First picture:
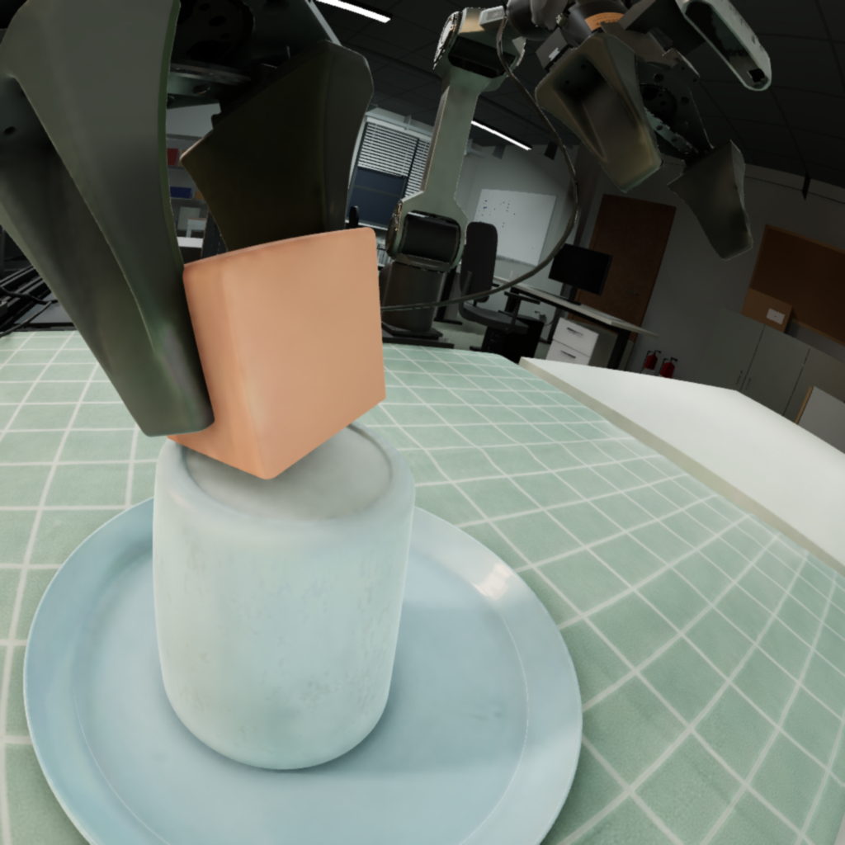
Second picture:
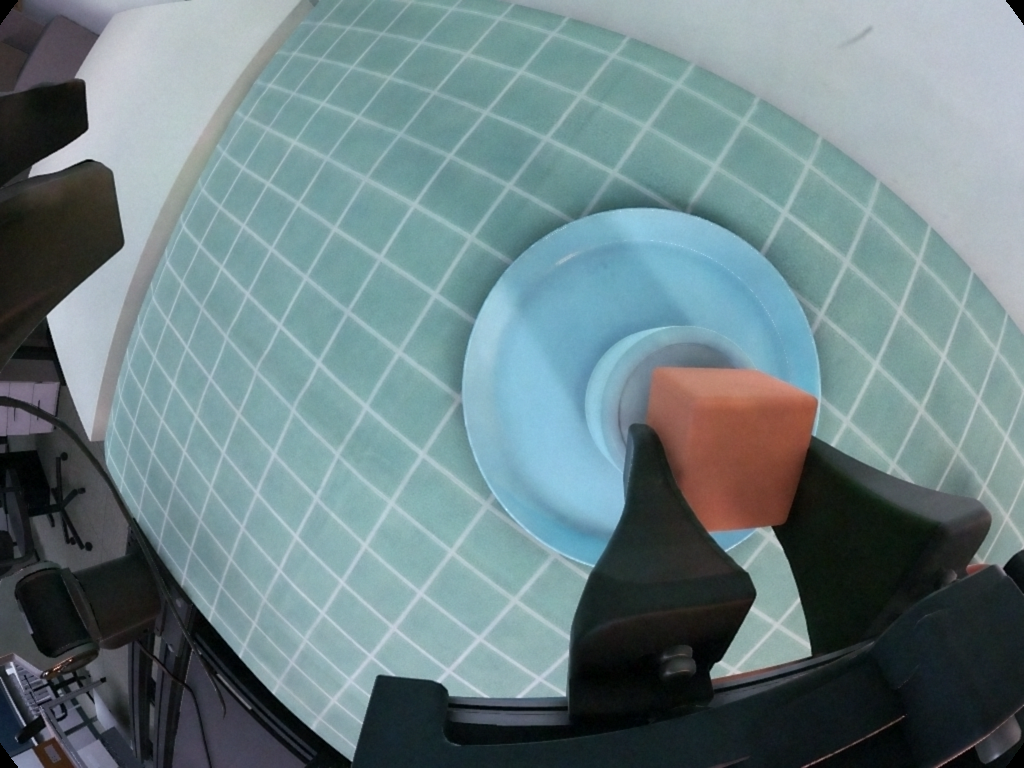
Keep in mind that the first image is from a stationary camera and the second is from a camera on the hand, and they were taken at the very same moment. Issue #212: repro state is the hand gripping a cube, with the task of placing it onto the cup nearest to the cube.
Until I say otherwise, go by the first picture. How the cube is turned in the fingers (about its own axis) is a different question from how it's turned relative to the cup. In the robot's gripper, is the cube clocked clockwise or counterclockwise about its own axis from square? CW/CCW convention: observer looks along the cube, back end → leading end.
Clockwise
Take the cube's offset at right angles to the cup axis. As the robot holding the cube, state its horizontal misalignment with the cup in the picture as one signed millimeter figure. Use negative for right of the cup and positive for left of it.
+3.6 mm
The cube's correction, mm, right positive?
3.6 mm
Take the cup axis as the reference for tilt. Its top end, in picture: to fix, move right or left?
right
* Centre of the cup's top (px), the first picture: (288, 455)
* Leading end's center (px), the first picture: (274, 415)
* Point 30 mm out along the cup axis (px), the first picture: (307, 317)
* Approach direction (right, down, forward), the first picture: [-0.24, 0.89, 0.40]
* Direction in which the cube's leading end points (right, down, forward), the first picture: [0.06, 0.90, 0.44]
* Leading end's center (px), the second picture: (700, 425)
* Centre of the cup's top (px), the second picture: (687, 414)
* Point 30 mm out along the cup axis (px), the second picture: (708, 421)
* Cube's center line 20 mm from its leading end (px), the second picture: (726, 450)
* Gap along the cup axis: 9.1 mm
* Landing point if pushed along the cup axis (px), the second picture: (694, 422)
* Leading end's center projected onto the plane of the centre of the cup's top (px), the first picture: (271, 454)
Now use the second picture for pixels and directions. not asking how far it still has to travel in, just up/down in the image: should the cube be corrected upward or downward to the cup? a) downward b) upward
b
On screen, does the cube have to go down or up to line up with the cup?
Up
